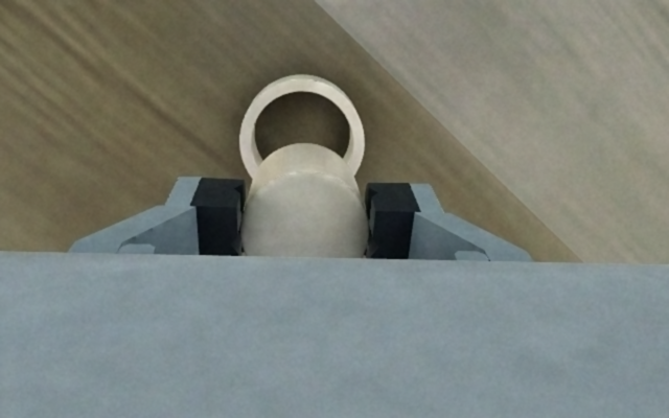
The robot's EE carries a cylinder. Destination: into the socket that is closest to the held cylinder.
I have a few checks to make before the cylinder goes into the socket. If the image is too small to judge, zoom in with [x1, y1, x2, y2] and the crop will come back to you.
[200, 90, 430, 320]
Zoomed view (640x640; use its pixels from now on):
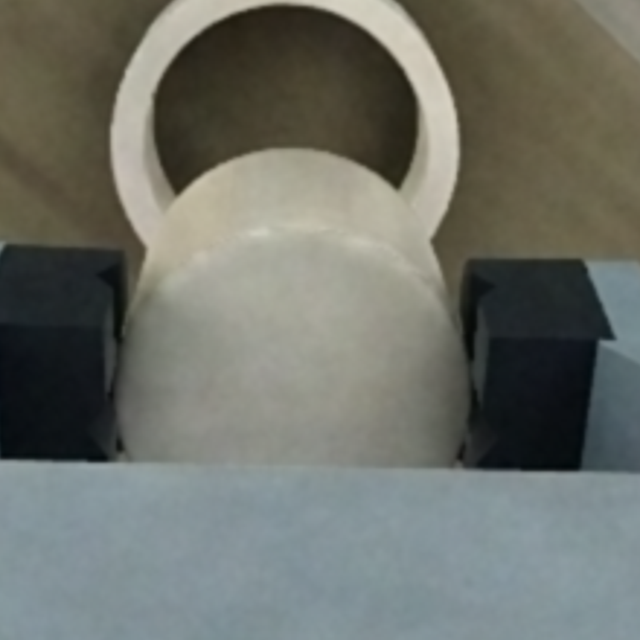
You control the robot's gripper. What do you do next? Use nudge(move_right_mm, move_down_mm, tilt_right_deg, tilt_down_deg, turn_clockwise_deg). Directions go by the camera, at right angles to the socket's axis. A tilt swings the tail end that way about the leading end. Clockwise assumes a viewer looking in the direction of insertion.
nudge(-0.6, -7.6, -1, 0, 0)
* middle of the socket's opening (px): (285, 149)
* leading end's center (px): (291, 291)
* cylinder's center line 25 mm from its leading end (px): (293, 384)
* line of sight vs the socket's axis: 13 degrees
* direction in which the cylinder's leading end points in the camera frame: [-0.06, -0.33, 0.94]
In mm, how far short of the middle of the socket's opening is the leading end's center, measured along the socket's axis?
Can't tell exactly when looking along the axis: about 19 to 37 mm. A look from the side would settle it.
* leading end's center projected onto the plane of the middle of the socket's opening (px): (291, 213)
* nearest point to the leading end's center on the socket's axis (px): (283, 216)
